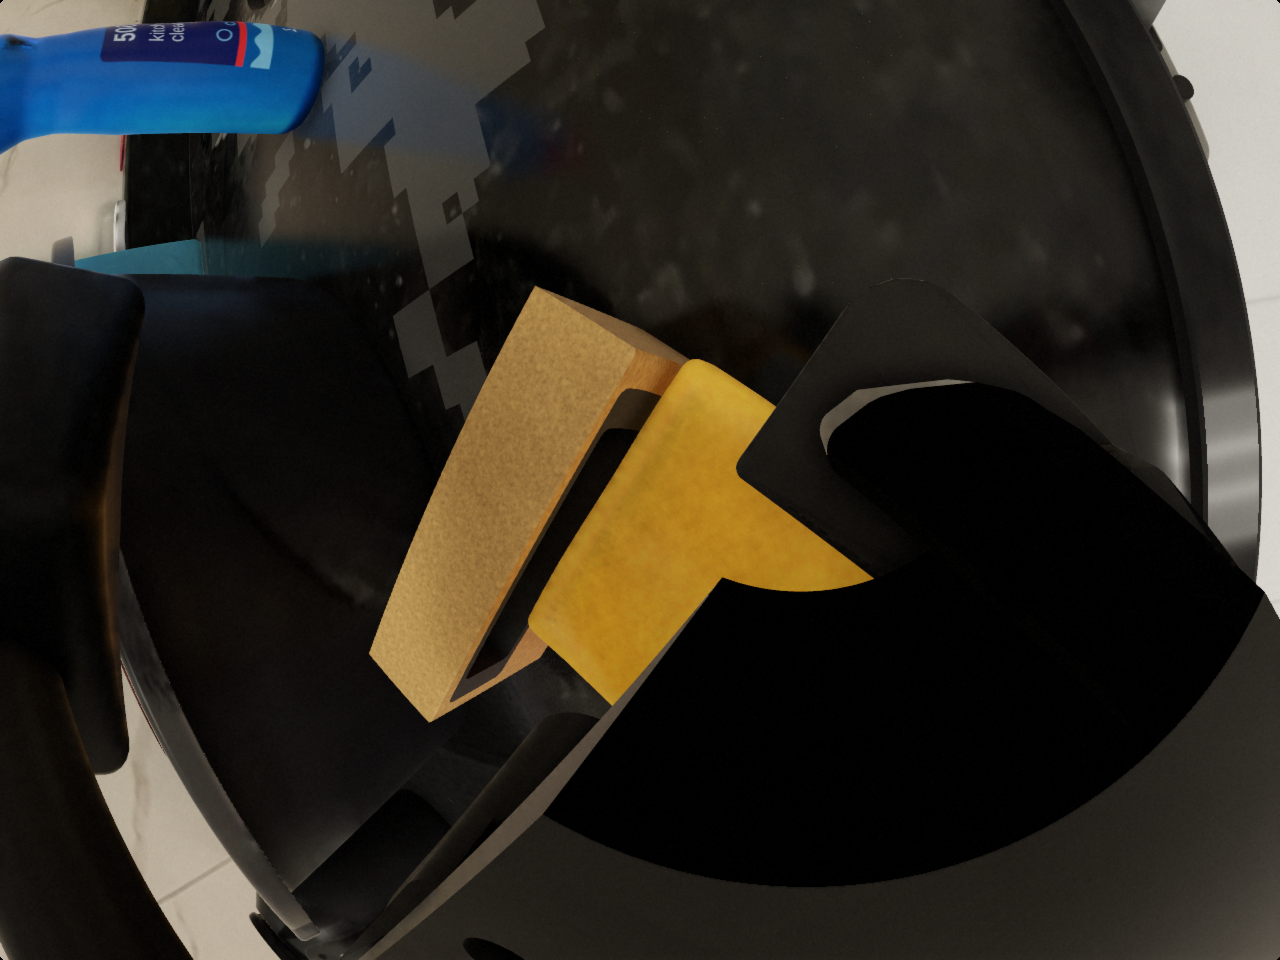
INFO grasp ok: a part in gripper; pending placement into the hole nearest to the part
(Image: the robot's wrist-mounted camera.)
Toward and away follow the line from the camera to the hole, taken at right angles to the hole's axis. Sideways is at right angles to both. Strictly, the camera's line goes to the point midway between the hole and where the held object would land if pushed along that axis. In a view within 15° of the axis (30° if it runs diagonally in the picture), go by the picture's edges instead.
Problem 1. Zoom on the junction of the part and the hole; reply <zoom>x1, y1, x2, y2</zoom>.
<zoom>300, 170, 970, 840</zoom>
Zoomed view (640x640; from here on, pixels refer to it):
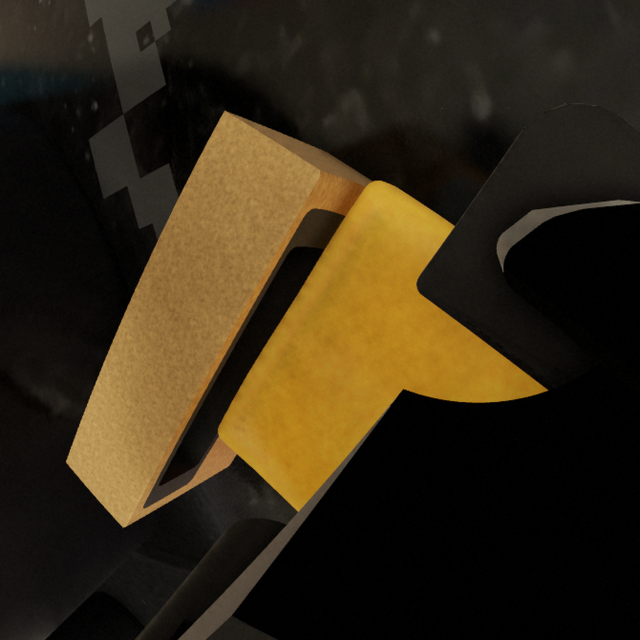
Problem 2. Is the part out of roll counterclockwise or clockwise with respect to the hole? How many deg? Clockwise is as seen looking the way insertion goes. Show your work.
Across its leading end, its midline runs from (232, 422) to (381, 183)
Matched to the hole, that would run from (233, 421) to (380, 182)
So it's rolled about 1° clockwise
So: 1° clockwise
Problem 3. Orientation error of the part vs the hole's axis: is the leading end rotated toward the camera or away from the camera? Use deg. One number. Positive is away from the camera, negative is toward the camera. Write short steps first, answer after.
If it were straight, the part would be seen about 72° from end-on
It's seen about 69° from end-on
Its tail end leans 72 - 69 = 3° toward the camera, so its leading end points away from the camera
So: 3
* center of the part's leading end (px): (300, 313)
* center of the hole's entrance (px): (235, 377)
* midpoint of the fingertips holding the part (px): (468, 443)
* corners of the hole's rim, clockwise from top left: (292, 246), (329, 247), (198, 465), (155, 488)
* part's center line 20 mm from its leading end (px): (359, 362)
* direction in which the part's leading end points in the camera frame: [-0.73, -0.58, 0.35]
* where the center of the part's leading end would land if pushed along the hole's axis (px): (291, 306)
